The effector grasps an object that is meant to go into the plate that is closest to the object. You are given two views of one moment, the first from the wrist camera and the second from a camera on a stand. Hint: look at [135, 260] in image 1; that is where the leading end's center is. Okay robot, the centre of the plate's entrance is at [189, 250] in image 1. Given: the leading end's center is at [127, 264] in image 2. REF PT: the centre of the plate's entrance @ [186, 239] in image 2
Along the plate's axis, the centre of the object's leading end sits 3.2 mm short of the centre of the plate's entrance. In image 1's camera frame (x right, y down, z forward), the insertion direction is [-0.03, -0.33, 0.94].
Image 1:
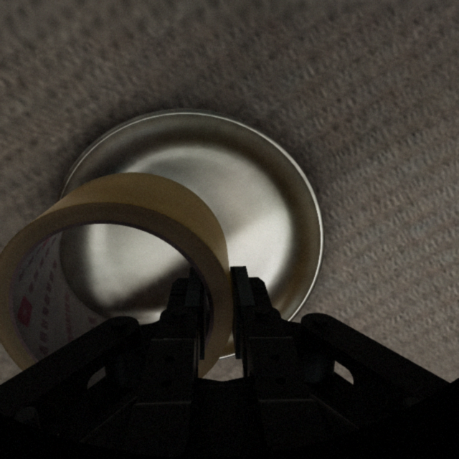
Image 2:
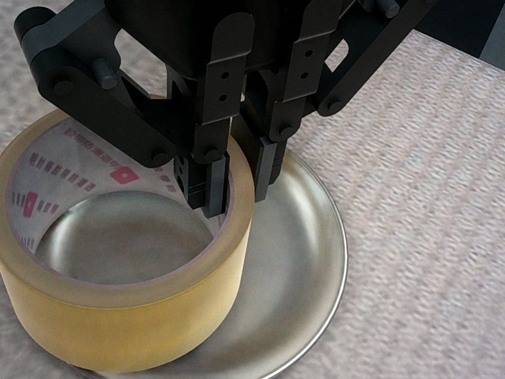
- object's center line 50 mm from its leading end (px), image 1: [114, 311]
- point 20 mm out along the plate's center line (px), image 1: [186, 266]
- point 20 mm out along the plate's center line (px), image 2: [186, 213]
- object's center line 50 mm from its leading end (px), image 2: [122, 192]
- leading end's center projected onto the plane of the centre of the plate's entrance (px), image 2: [128, 268]
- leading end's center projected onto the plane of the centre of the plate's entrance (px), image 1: [137, 257]

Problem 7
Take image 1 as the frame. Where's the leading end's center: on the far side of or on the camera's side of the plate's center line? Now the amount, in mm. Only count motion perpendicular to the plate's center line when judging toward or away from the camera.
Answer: far side, 12.6 mm

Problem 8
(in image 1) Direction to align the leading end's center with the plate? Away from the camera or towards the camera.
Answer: towards

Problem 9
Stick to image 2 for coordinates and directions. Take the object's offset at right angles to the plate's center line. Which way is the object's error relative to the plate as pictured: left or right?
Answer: Left

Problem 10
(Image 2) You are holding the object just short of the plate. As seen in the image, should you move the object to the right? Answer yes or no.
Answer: Yes

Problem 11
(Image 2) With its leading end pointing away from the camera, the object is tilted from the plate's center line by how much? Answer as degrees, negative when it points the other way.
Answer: -1
